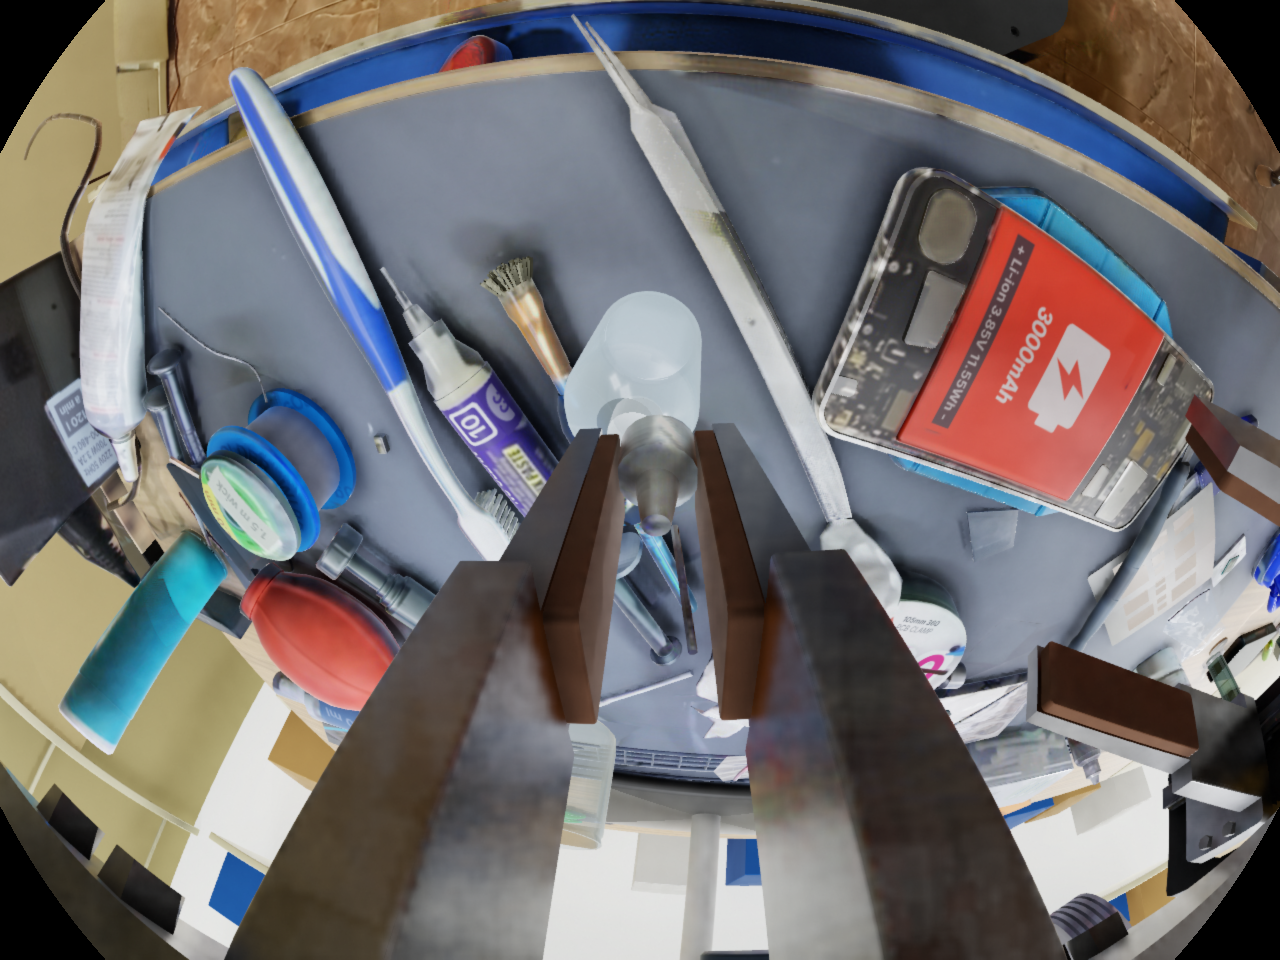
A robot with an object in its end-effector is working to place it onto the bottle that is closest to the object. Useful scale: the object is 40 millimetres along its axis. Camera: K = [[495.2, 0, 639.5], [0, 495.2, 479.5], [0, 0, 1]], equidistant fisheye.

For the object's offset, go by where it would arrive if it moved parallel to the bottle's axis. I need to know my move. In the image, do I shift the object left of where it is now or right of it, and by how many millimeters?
Left of it, 4.5 mm

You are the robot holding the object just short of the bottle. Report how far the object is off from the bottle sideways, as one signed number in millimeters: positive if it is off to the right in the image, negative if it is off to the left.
+4.5 mm

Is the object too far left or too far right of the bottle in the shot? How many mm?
Right, 4.5 mm

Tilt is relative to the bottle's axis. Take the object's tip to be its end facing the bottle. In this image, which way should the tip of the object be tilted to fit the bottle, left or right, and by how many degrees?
Right, 3.4 degrees

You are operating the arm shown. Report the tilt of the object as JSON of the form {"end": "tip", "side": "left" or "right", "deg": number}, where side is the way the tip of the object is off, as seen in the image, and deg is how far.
{"end": "tip", "side": "left", "deg": 3.4}

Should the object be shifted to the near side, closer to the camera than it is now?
No

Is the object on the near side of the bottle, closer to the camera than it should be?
Yes
